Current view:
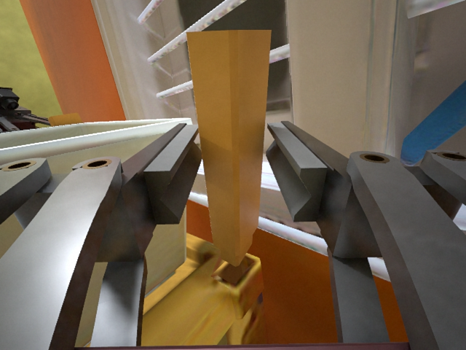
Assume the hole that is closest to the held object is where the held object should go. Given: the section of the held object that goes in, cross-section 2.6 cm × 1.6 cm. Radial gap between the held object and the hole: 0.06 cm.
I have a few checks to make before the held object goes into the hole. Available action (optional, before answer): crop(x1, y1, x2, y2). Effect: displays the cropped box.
crop(130, 70, 350, 290)
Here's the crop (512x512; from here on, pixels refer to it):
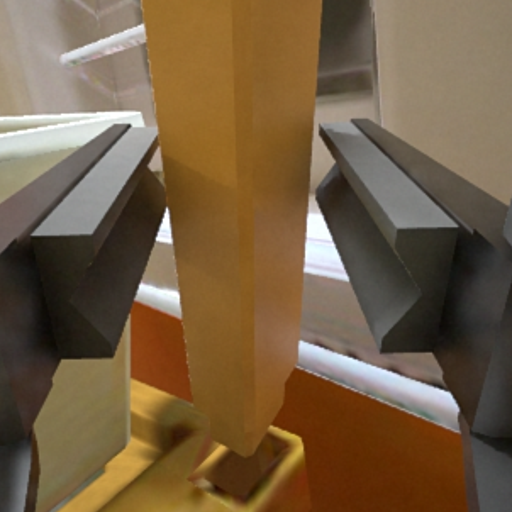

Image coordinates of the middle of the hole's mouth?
(245, 459)

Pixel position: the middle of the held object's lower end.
(247, 417)

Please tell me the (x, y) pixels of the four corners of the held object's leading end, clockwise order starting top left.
(246, 381), (285, 399), (249, 459), (207, 437)

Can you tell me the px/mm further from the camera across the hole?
2.2

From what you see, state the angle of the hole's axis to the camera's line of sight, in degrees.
49 degrees

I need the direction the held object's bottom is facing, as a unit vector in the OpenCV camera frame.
[0.03, 0.82, 0.57]

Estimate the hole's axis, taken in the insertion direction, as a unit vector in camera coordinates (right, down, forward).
[0.15, 0.94, 0.30]

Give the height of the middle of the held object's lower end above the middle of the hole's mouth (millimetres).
12.2 mm

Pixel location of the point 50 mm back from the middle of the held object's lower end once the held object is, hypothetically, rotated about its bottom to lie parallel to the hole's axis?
(224, 282)

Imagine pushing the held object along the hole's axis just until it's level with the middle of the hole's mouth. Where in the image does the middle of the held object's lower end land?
(253, 446)

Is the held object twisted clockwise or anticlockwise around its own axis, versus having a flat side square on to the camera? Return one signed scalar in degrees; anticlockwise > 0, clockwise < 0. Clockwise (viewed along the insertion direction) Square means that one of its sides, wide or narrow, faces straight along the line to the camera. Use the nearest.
-31

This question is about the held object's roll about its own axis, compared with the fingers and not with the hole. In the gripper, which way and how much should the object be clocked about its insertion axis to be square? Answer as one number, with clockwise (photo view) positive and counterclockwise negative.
-31°

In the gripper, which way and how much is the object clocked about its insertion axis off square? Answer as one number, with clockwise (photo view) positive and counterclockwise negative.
31°

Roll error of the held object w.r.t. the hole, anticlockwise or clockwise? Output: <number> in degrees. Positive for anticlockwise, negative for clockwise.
+7

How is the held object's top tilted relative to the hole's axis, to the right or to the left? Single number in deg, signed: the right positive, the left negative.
+5

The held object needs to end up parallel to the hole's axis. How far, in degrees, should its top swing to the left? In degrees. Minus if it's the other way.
+5

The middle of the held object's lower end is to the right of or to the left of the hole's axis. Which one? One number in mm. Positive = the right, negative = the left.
+3.3

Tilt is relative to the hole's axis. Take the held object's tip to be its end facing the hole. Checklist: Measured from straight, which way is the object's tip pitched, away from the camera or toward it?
The tip is pitched 18° away from the camera.

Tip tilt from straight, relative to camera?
18° away from the camera.

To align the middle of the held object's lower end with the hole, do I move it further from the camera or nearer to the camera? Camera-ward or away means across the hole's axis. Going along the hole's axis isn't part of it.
nearer

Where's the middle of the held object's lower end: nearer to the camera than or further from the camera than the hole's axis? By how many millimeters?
further, 5.4 mm

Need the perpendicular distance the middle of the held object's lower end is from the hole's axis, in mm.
6.3 mm
